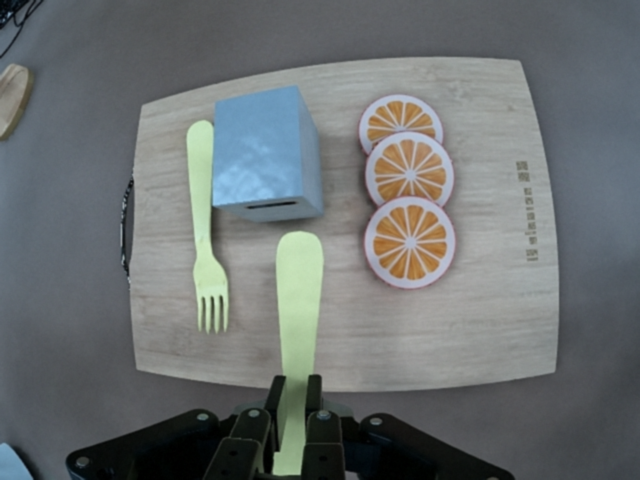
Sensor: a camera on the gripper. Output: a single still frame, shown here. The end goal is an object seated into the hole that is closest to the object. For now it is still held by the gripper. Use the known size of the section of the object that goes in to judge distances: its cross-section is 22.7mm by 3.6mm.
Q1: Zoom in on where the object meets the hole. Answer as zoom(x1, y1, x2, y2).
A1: zoom(150, 90, 470, 410)
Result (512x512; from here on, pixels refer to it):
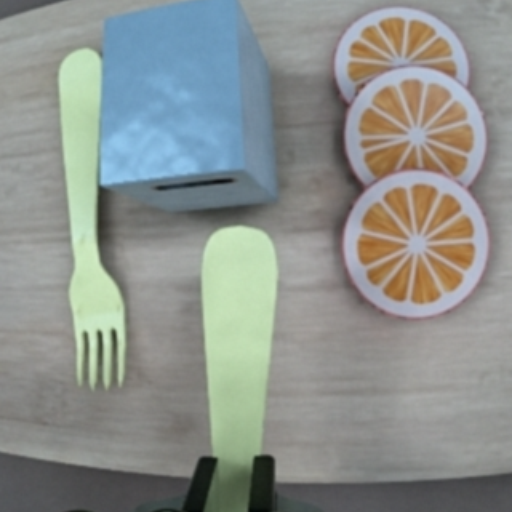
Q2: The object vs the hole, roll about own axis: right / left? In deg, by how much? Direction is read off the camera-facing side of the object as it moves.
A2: right, 8.6°
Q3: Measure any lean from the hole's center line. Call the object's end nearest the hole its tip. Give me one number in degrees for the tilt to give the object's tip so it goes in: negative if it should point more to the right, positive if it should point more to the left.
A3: +3.1°
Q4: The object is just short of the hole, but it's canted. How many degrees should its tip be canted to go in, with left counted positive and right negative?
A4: +3.1°
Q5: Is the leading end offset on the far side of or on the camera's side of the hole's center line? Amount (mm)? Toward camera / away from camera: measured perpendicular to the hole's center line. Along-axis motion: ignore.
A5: Hard to tell from this view: somewhere between 19.0 mm to the camera's side and 8.0 mm to the camera's side. I'd look again from closer, or from another side.
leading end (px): (239, 225)
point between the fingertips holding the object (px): (237, 484)
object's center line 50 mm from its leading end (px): (241, 392)
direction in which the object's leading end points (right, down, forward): [-0.01, -1.00, 0.09]
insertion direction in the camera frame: [-0.06, -0.99, 0.09]
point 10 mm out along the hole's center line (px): (195, 215)
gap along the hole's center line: 15.5 mm
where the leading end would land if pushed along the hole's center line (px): (236, 175)
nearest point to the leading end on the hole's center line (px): (195, 232)
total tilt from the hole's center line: 3.2°
